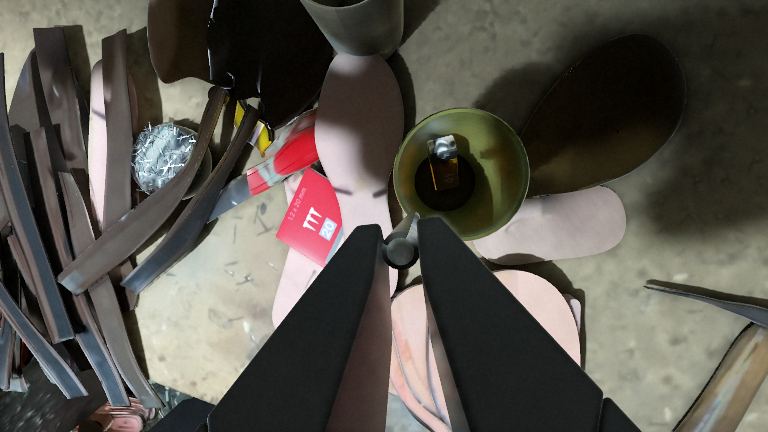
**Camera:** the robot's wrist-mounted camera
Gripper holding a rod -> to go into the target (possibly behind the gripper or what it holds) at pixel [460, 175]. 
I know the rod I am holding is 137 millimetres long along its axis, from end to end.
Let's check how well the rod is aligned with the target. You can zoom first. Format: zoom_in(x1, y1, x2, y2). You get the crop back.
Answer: zoom_in(230, 0, 600, 370)
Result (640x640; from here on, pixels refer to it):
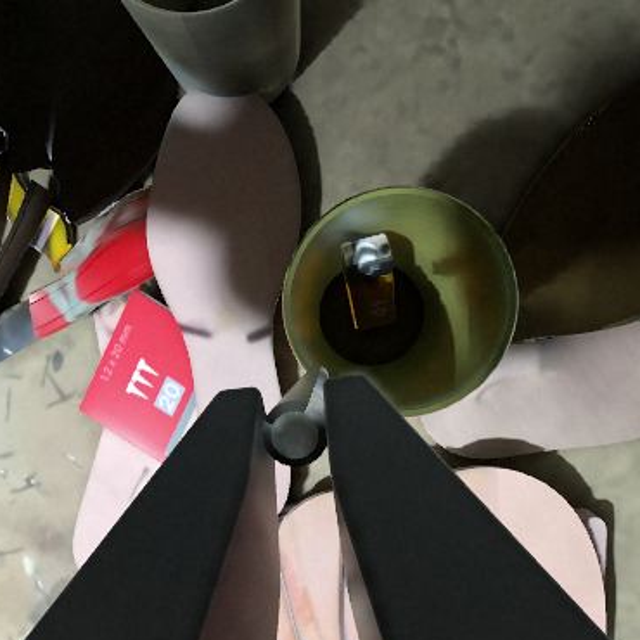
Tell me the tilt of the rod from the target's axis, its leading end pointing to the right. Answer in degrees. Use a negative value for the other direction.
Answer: 0
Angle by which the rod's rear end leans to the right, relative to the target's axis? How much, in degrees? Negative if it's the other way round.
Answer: 0
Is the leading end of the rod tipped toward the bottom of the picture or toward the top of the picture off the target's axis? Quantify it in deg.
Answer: Down, 1 degree
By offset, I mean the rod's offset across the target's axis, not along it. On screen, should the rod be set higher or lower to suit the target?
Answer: higher
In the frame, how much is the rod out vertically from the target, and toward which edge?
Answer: 21.9 mm, toward the bottom edge
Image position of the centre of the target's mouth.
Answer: (398, 303)
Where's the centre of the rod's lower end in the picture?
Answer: (318, 374)
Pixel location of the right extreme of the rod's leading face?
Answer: (328, 374)
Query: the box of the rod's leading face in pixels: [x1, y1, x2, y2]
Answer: [308, 364, 328, 384]
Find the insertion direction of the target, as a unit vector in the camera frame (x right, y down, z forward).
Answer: [0.09, -0.06, 0.99]
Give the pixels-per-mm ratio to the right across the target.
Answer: 3.2
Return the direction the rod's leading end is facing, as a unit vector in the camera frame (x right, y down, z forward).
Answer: [0.10, -0.04, 0.99]
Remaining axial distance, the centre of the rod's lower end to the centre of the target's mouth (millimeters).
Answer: Can't tell exactly when looking along the axis: roughly 7 to 28 mm. A side view would settle it.
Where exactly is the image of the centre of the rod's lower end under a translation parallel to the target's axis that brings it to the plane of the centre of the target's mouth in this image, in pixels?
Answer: (318, 371)
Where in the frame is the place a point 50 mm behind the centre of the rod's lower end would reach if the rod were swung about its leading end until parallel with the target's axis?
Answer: (316, 388)
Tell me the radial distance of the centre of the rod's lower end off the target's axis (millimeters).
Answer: 33.3 mm
